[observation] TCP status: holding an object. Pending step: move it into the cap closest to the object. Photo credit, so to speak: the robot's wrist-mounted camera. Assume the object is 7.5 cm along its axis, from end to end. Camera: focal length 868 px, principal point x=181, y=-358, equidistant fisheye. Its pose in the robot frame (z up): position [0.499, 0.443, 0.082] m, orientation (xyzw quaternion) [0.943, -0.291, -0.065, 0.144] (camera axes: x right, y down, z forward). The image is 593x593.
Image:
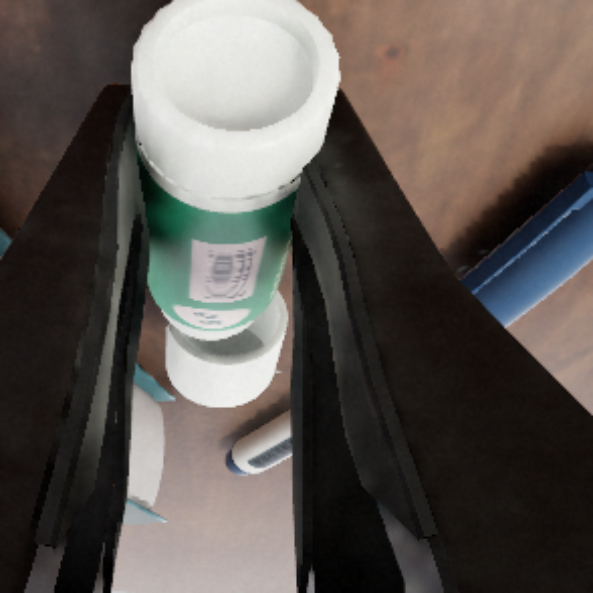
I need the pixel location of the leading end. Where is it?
x=210, y=299
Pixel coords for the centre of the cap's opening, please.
x=227, y=314
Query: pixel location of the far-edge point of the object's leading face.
x=215, y=259
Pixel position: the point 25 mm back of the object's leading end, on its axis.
x=216, y=249
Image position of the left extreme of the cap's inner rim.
x=175, y=309
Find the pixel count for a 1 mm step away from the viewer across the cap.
5.0
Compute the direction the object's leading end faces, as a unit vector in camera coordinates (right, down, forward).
[-0.01, 0.87, 0.49]
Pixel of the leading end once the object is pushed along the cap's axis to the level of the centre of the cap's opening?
x=209, y=311
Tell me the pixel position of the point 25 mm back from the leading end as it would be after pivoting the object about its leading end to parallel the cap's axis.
x=218, y=218
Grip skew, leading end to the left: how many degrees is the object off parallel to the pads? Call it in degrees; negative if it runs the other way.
+1
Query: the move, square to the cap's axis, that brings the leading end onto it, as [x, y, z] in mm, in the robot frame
[2.4, -1.7, 0.4]
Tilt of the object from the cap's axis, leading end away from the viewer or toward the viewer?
away
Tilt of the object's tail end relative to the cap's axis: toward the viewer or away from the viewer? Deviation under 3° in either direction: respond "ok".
toward
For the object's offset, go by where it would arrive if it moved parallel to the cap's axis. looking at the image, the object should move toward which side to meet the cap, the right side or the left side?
the right side
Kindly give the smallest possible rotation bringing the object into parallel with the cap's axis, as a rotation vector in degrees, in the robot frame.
[-10, 7, 0]
